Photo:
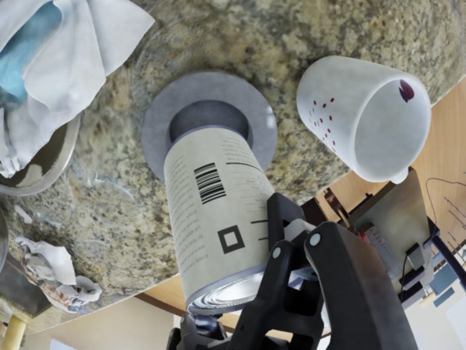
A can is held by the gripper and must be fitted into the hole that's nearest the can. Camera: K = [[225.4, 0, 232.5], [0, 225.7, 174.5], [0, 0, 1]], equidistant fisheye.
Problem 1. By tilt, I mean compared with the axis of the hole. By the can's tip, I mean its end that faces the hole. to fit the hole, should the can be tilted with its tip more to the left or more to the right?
right
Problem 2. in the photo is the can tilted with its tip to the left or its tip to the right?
left
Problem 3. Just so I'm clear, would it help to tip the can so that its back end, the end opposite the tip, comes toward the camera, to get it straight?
Yes
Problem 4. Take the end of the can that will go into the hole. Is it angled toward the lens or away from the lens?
Toward the lens
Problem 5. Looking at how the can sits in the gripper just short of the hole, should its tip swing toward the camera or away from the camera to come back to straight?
Its tip should swing 12.1° away from the camera.
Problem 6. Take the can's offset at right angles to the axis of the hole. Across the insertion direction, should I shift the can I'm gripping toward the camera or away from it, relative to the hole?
I should shift it toward the camera.
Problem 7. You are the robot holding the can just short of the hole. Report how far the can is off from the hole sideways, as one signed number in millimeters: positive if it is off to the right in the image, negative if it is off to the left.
-2.2 mm
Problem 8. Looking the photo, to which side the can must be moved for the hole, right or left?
Right
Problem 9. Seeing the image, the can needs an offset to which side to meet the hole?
The right
